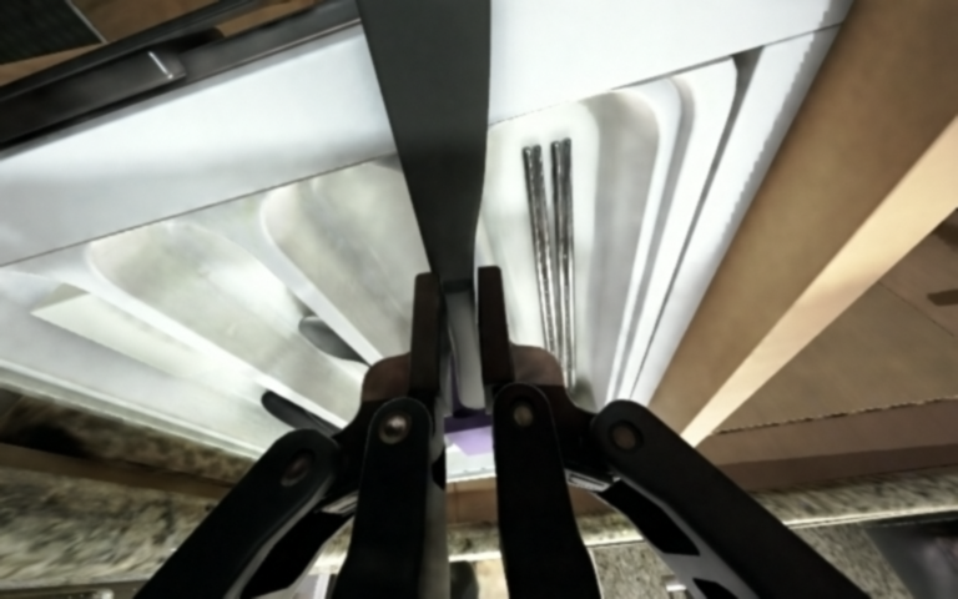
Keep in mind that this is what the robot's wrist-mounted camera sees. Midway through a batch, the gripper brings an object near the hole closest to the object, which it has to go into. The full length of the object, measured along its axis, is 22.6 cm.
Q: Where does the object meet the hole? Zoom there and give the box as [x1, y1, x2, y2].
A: [390, 320, 530, 460]
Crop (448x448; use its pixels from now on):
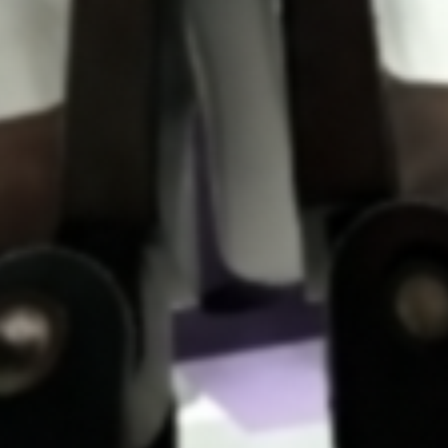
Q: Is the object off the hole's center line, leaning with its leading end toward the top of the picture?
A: Yes
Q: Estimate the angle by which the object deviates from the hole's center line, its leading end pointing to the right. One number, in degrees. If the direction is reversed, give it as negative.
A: -11
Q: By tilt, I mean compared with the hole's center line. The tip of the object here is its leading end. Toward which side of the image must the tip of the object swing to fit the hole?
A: Right
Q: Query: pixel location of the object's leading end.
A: [282, 274]
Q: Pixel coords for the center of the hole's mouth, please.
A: [247, 295]
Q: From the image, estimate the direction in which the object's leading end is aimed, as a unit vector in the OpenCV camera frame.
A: [0.05, 0.61, 0.79]
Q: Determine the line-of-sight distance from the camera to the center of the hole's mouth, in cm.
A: 20.3 cm
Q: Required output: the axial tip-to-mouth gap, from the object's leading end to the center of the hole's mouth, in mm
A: 9.3
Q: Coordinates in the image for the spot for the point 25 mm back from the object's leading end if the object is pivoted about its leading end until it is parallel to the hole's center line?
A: [246, 221]
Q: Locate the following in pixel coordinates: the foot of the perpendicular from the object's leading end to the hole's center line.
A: [234, 278]
